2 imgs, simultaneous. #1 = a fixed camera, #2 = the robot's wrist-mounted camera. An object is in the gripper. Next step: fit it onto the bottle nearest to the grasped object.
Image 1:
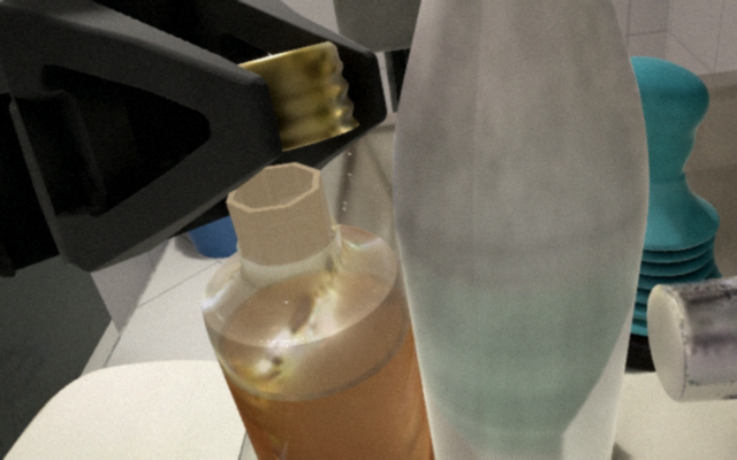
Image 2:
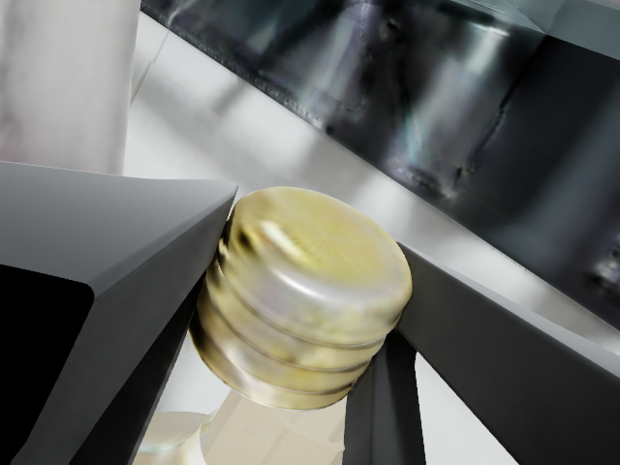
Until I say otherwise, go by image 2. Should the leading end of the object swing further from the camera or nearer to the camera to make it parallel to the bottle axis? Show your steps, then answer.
If it were straight, the object would be seen about 66° from end-on
It's seen about 49° from end-on
Its tail end leans 66 - 49 = 17° nearer to the camera, so its leading end points further from the camera
Answer: Nearer

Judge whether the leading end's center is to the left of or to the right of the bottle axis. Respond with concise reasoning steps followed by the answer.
Leading end at [277, 333], bottle at [307, 396]
Gap along the axis ≈ 6.9 mm
Pushed straight on, it lands at [254, 370]
Its miss has a component of 58.6 px to the left
Scale that way ≈ 6.76 px/mm
Offset = 58.6 / 6.76 = 8.7 mm
Answer: Left

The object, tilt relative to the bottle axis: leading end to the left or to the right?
Right

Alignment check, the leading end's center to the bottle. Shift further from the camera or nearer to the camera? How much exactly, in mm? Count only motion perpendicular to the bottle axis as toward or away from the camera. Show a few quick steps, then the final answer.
Image 2: leading end at [277, 333], bottle at [307, 396]
Image 1: leading end at [299, 139], bottle at [274, 185]
Let g be the gap along the axis, d the offset away from image 2's camera, and s the offset to the right in image 2
s ≈ -8.7 mm
In image 2 it looks 4.7 mm out along the axis: 0.89 g + 0.46 d + 0.03 s = 4.7
In image 1 it looks 8.3 mm out along the axis: 0.89 g - 0.44 d - 0.11 s = 8.3
Solving: g = 6.9 mm, d = -2.6 mm
Answer: 2.6 mm further
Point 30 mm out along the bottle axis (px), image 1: [237, 48]
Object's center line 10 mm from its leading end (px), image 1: [286, 93]
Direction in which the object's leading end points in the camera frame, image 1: [0.24, 0.93, 0.26]
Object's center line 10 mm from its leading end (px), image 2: [303, 283]
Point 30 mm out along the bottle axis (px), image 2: [417, 230]
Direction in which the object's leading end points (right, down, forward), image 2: [-0.38, 0.78, 0.50]
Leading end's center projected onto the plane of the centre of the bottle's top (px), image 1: [306, 167]

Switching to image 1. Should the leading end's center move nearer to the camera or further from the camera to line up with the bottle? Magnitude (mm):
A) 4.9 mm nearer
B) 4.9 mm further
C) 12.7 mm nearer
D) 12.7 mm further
A

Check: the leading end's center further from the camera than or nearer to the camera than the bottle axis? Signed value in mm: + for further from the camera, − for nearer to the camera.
+4.9

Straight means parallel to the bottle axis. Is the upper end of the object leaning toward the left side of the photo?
Yes

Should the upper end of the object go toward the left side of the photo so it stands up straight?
No
